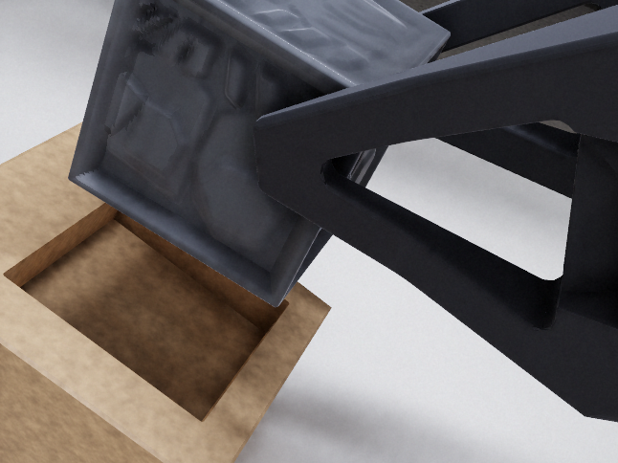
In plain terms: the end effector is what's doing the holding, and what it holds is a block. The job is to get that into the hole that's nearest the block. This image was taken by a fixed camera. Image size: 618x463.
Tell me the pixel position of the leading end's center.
[227, 193]
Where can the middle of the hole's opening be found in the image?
[164, 290]
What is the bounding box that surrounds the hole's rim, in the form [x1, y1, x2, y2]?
[1, 183, 290, 423]
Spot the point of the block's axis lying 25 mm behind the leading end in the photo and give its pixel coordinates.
[262, 110]
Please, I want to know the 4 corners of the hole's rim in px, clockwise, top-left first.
[1, 274], [132, 183], [290, 303], [202, 423]
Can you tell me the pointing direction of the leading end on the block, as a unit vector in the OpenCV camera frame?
[-0.42, 0.69, 0.59]
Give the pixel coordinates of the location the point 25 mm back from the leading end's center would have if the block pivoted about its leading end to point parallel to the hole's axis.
[277, 116]
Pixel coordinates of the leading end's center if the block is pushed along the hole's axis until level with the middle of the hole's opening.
[167, 285]
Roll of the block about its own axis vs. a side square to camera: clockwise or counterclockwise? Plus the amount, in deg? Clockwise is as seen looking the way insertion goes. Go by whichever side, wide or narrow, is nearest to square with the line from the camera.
15 degrees clockwise
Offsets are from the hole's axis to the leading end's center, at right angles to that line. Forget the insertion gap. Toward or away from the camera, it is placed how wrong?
Too far away from the camera
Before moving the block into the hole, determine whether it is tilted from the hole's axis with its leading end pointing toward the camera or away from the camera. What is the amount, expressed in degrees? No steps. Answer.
2 degrees away
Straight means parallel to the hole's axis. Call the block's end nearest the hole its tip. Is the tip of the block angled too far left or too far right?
Too far right
